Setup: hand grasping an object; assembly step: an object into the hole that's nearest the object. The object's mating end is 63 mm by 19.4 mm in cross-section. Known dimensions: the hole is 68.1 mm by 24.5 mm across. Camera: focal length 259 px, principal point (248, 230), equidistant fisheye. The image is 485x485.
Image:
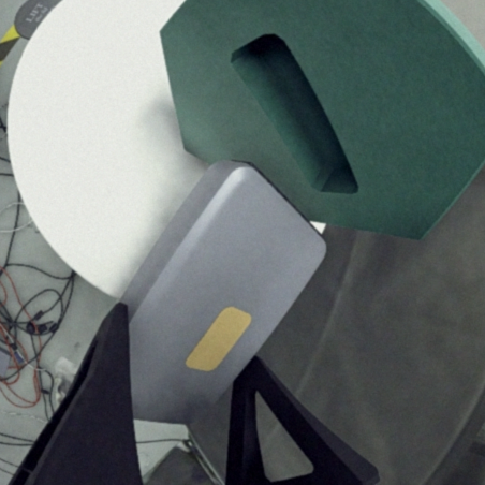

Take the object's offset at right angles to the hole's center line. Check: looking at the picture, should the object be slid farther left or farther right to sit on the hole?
Farther left
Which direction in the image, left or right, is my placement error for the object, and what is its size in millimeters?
Right, 11.4 mm
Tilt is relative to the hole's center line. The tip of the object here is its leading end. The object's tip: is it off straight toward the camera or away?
Toward, by 14°.
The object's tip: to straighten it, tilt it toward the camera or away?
Away, by 14°.
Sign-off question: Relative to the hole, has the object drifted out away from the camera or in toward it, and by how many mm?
Out away from the camera, 24.0 mm
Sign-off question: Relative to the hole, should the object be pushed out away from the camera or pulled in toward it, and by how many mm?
In toward the camera, 24.0 mm
